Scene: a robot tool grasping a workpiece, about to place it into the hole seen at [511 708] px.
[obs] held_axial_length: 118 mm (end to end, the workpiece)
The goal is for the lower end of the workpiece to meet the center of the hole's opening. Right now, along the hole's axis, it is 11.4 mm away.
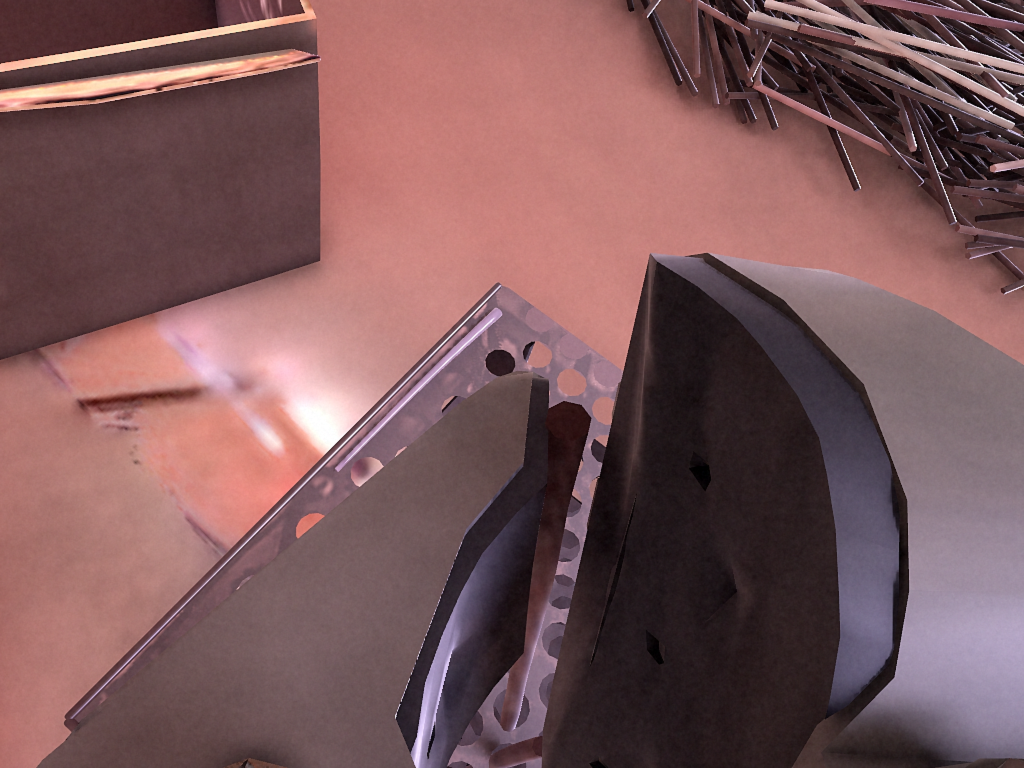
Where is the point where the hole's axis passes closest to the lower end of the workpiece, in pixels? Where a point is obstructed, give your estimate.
(521, 703)
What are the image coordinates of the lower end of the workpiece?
(508, 723)
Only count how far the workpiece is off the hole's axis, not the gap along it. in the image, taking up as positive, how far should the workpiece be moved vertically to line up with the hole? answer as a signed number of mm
+3.7 mm
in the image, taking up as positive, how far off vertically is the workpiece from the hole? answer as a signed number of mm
-3.7 mm
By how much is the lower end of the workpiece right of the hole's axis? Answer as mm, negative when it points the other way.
-2.6
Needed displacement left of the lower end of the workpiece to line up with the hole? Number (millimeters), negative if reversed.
-2.6
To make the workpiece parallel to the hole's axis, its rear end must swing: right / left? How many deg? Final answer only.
right, 7 degrees
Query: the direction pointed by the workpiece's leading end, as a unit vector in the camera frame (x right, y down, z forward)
[-0.04, 0.55, 0.83]
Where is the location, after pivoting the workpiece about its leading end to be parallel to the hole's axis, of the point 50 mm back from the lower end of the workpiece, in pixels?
(564, 701)
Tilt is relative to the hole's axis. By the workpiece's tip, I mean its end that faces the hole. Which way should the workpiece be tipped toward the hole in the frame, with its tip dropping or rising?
rising
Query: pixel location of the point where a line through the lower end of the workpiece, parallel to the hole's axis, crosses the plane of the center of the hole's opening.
(499, 726)
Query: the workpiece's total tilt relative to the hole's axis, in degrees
10 degrees
